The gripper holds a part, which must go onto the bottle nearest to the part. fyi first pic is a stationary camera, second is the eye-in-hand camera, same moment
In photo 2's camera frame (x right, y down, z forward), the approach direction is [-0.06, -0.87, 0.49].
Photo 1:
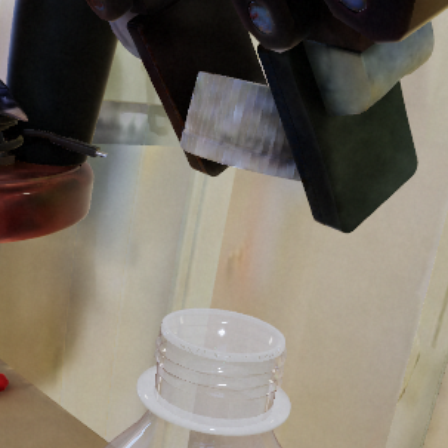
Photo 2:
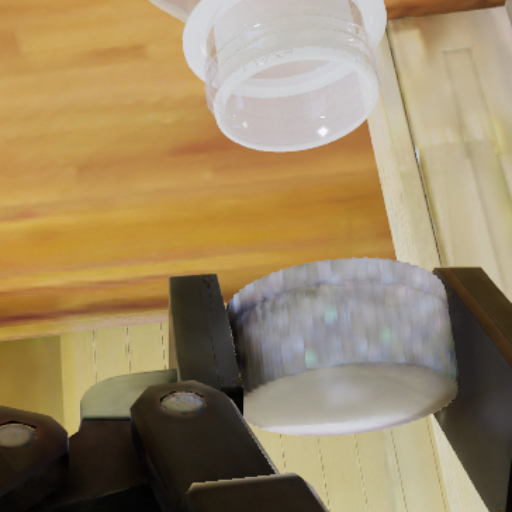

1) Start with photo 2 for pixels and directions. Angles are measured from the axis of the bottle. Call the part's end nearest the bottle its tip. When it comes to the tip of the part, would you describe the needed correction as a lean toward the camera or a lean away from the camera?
Away
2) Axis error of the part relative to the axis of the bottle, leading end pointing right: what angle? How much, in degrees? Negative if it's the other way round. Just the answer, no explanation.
2
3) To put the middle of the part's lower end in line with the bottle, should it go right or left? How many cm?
left, 0.04 cm
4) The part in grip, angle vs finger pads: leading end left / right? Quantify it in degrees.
left, 1°
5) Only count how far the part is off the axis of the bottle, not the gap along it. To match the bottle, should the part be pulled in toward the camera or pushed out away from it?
Pulled in
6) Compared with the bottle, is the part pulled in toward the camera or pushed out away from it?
Pushed out
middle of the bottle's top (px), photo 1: (224, 330)
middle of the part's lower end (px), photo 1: (258, 163)
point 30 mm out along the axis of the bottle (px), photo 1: (251, 180)
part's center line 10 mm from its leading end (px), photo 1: (271, 111)
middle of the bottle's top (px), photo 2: (296, 106)
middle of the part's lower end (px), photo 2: (333, 304)
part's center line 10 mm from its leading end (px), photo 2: (342, 371)
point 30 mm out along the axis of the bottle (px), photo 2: (325, 279)
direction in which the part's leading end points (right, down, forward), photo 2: [-0.04, -0.89, 0.46]
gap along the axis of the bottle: 3.32 cm
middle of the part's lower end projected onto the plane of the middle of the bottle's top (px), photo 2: (300, 111)
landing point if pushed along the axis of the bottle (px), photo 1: (227, 328)
